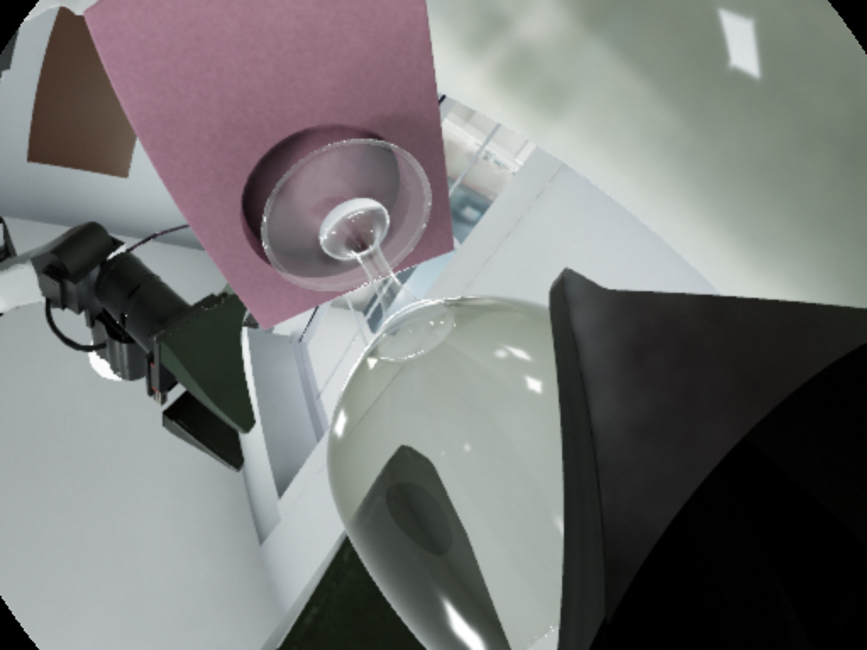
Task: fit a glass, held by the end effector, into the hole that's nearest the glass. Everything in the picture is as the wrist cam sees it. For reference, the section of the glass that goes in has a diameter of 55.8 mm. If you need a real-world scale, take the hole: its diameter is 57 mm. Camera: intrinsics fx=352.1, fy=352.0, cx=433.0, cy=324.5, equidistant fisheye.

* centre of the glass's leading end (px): (349, 221)
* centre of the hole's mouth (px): (328, 208)
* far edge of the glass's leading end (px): (373, 277)
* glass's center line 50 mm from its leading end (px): (419, 340)
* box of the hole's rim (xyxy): [241, 123, 410, 277]
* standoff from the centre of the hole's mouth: 7.0 mm
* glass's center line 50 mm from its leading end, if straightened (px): (406, 338)
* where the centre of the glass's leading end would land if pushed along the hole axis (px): (344, 211)

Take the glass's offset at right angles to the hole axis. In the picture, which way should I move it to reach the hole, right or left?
left

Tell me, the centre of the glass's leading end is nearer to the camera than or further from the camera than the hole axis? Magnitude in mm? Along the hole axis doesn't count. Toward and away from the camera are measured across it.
further, 3.4 mm

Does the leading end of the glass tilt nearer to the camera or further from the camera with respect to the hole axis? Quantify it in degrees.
nearer, 3°

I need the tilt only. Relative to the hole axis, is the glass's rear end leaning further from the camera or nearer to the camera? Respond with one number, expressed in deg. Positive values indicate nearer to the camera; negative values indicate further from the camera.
-3

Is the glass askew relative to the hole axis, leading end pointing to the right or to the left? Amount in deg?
left, 3°
